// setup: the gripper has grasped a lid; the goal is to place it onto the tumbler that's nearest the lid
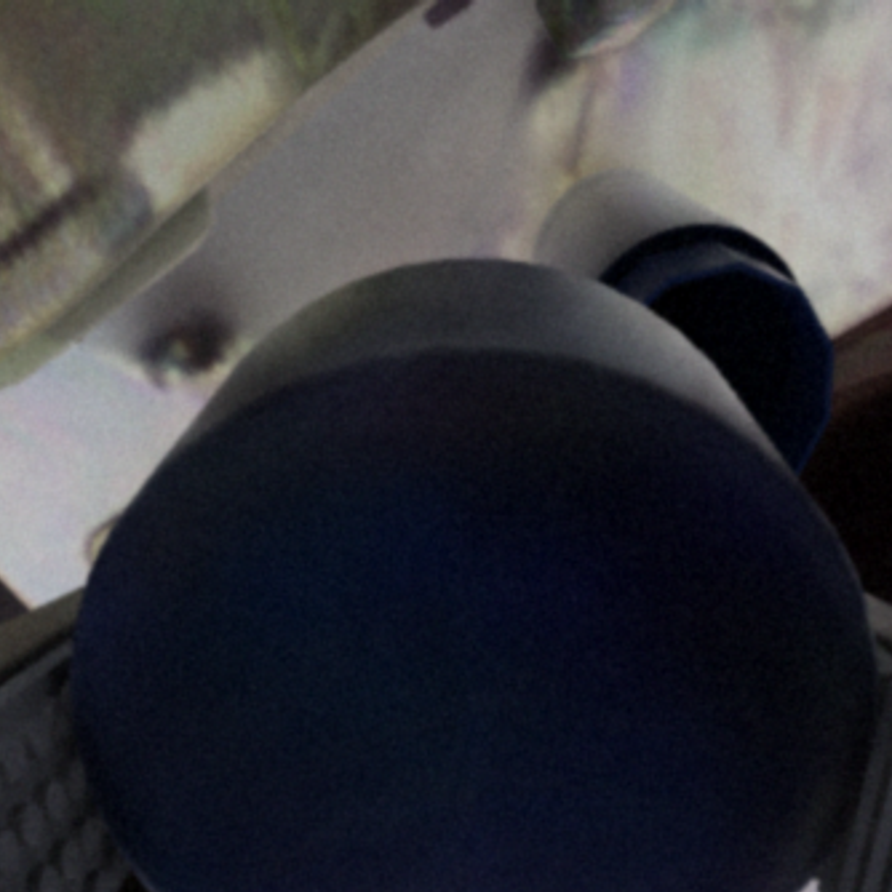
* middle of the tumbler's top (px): (708, 410)
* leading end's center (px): (477, 610)
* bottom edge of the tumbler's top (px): (689, 532)
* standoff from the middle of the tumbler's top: 13.59 cm
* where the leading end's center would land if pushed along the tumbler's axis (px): (472, 334)
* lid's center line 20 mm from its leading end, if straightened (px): (479, 708)
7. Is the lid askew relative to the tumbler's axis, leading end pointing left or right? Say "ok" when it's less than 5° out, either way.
ok
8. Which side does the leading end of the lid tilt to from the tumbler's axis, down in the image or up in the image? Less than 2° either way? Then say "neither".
neither
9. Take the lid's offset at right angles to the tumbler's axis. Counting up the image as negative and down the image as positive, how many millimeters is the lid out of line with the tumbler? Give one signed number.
-16.2 mm
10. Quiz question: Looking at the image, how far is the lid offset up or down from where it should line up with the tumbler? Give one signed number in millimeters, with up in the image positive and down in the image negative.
+16.2 mm
